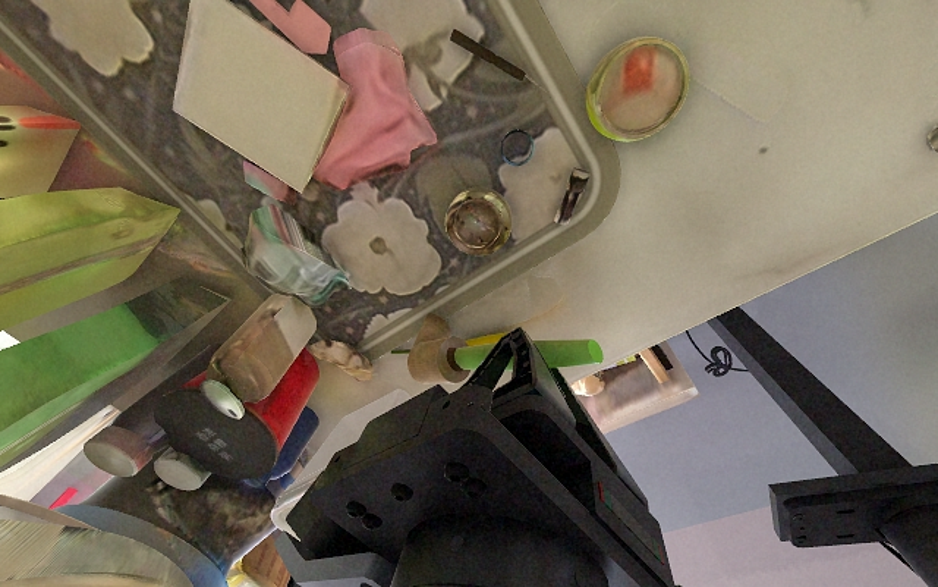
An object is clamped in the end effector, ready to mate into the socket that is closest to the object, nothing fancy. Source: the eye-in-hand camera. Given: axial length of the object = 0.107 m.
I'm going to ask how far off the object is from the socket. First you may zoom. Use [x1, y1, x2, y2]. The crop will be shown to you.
[390, 290, 540, 440]
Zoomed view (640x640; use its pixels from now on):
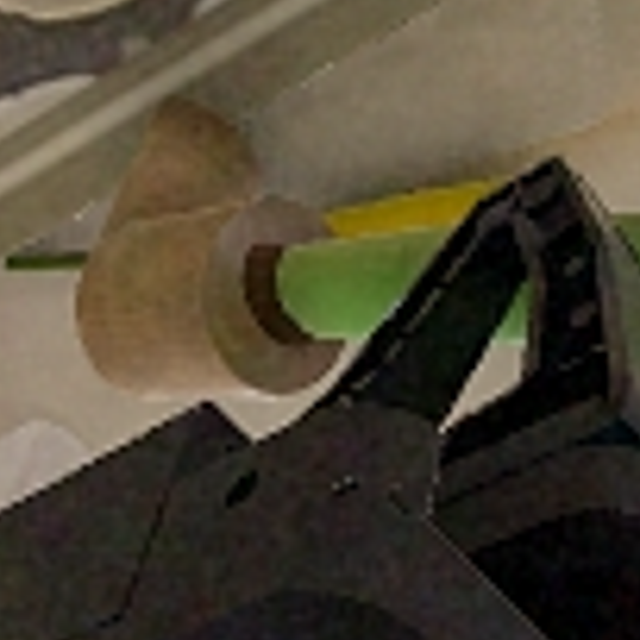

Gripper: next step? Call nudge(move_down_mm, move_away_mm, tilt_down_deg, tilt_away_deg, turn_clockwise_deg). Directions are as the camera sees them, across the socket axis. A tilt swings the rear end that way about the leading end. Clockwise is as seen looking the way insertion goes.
nudge(-0.1, -0.4, -1, 7, 0)
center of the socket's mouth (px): (281, 295)
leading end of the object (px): (303, 293)
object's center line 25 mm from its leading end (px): (395, 287)
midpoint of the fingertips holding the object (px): (574, 259)
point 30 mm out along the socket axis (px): (410, 281)
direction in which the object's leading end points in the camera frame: [-0.54, 0.18, 0.82]
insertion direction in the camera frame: [-0.64, 0.20, 0.75]
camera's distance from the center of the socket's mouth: 24.0 cm
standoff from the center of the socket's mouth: 5.0 mm
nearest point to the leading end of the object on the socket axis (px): (300, 292)
